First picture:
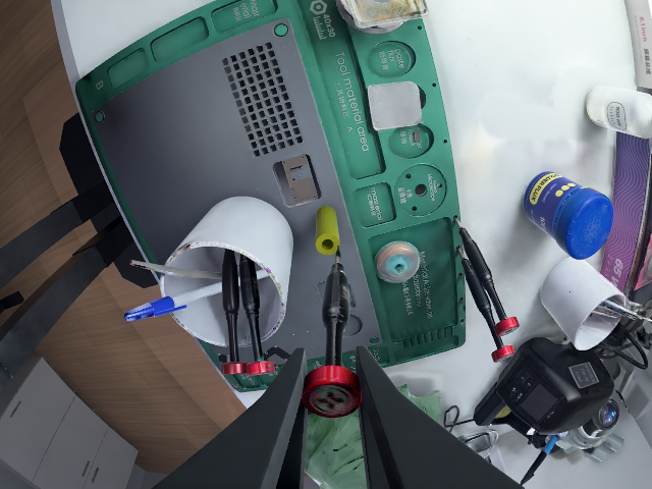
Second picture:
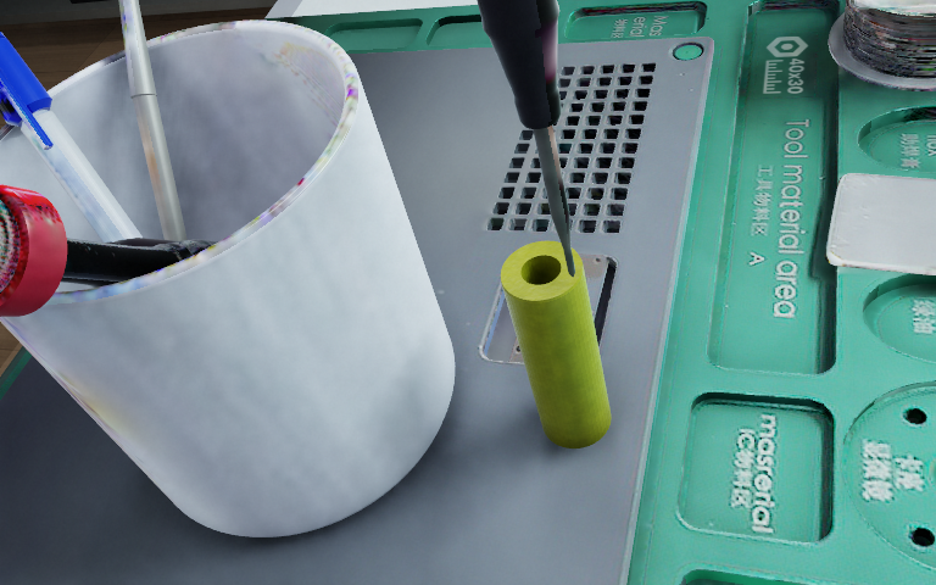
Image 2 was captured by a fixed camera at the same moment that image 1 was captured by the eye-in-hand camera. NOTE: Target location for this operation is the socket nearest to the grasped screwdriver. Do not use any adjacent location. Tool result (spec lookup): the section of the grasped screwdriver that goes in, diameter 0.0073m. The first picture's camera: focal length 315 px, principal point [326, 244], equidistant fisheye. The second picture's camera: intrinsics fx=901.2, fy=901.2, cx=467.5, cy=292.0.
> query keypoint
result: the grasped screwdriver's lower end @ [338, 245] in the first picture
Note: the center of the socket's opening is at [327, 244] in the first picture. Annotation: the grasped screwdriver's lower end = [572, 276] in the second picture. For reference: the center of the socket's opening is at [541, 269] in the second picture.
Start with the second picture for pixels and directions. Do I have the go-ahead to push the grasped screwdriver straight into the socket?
No. Swing the grasped screwdriver's back end 7° toward the viewer, pivoting on its leading end. Move the grasped screwdriver 5.7 mm to the left and 4.5 mm away from the viewer. Then push it straight in.
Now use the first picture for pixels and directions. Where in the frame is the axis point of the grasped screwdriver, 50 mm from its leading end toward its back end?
[337, 280]
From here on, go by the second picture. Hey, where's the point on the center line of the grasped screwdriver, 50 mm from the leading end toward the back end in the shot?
[524, 32]
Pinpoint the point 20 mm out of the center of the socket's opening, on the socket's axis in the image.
[522, 193]
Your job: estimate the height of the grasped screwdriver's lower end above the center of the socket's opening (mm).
0.9 mm
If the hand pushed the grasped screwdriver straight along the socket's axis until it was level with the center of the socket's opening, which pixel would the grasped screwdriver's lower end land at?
[573, 279]
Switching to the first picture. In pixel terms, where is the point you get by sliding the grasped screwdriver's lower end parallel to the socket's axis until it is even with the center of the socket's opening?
[338, 244]
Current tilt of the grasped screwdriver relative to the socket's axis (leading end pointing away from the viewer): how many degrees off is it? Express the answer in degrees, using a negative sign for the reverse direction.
6
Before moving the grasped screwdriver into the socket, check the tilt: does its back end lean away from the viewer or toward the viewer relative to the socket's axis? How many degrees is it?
Toward, 6°
